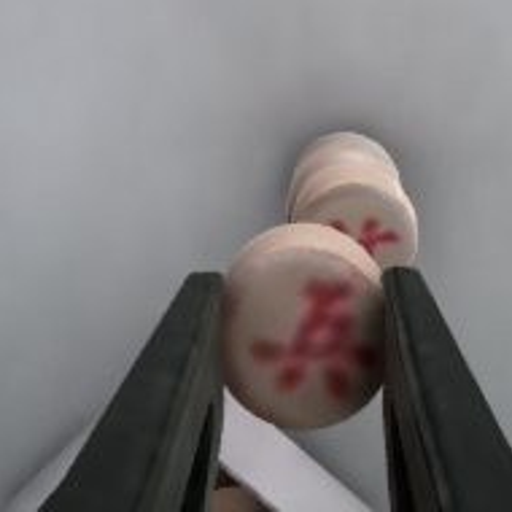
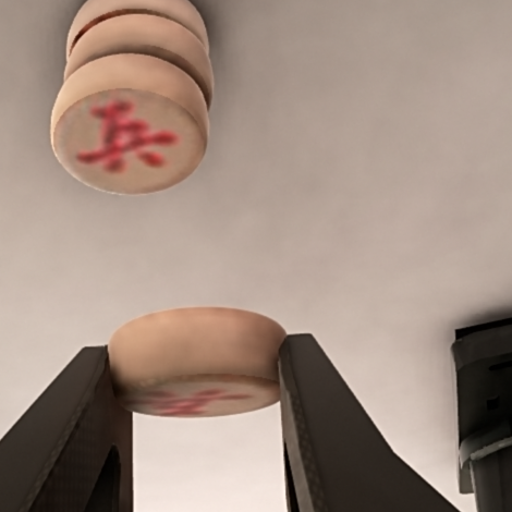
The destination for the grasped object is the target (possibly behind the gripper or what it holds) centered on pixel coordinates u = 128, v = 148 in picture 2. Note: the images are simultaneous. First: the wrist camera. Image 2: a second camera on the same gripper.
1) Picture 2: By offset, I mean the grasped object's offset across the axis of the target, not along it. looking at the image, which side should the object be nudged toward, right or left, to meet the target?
left
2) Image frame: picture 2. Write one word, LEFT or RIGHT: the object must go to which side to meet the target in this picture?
LEFT
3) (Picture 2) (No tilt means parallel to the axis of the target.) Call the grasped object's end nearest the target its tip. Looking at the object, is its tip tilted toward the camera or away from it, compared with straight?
toward
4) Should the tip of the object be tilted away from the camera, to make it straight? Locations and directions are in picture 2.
Yes
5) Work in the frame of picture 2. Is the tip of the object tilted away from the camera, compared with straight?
No
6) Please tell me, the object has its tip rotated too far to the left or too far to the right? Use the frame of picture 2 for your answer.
Too far to the left.
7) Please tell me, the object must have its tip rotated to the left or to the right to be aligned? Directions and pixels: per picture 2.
To the right.
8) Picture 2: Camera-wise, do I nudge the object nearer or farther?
nearer
